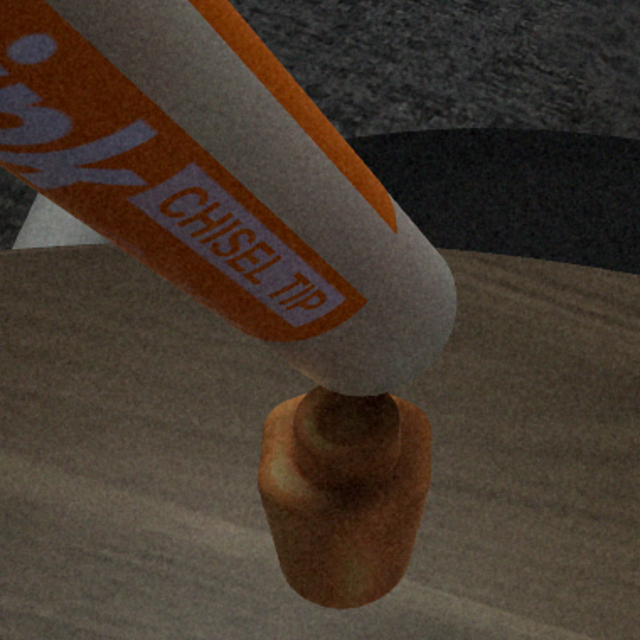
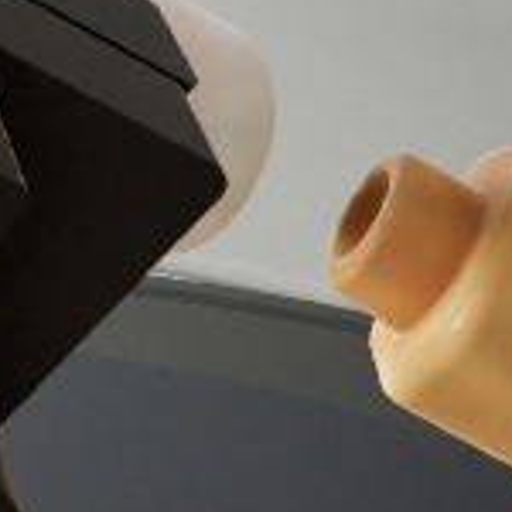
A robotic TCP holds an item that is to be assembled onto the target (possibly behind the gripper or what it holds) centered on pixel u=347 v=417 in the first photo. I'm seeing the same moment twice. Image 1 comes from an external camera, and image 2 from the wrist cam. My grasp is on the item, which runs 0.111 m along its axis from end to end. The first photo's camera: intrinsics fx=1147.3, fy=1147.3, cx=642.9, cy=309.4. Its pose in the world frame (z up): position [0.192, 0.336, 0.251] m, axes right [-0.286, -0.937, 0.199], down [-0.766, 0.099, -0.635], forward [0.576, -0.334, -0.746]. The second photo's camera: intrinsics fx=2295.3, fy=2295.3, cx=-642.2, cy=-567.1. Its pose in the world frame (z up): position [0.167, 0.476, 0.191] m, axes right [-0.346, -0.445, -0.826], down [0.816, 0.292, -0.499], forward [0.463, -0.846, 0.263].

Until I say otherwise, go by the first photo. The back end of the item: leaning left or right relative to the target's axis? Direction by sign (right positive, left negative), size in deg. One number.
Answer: -24
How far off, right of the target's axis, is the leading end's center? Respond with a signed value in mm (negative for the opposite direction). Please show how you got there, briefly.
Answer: Leading end at (373,313), target at (347,417)
Gap along the axis ≈ 11.2 mm
Pushed straight on, it lands at (371,379)
Its miss has a component of 22.7 px right
Scale that way ≈ 9.75 px/mm
Offset = 22.7 / 9.75 = 2.3 mm
=> 2.3
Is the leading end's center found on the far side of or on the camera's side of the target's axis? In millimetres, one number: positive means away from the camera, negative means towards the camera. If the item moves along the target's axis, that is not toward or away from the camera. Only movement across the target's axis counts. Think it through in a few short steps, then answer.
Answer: The first photo: leading end at (373,313), target at (347,417)
The second photo: leading end at (186,138), target at (361,213)
Let g be the gap along the axis, d the offset away from the first photo's camera, and s the offset to the right in the first photo
s ≈ 2.3 mm
In the first photo it looks 10.3 mm out along the axis: 0.56 g + 0.83 d - 0.01 s = 10.3
In the second photo it looks 12.1 mm out along the axis: 0.97 g + 0.15 d + 0.18 s = 12.1
Solving: g = 11.3 mm, d = 4.8 mm
=> 4.8
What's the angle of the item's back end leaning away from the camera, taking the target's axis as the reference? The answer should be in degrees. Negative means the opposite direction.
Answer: -17
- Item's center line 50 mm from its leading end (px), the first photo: (46,16)
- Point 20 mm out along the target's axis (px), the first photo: (349,293)
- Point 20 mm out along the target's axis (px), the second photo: (99,49)
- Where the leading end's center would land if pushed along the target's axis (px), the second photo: (330,229)
